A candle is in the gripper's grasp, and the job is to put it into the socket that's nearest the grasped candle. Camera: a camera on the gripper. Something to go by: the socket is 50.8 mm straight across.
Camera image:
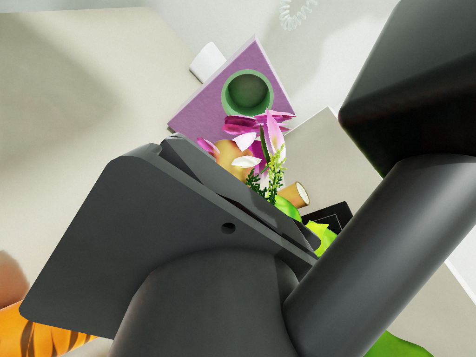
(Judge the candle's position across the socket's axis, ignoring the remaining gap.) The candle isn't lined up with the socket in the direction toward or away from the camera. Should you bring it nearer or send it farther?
Nearer
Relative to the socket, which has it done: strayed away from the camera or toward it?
away
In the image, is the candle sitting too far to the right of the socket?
No
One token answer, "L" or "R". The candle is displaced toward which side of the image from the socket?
L
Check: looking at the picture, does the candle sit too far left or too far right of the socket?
Too far left
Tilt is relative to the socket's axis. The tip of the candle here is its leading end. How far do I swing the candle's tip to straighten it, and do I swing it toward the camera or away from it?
11°, away from the camera
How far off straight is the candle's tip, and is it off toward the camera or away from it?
11°, toward the camera
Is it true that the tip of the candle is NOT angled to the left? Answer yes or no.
yes
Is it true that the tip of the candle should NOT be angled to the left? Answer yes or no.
no
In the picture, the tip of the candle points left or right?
right
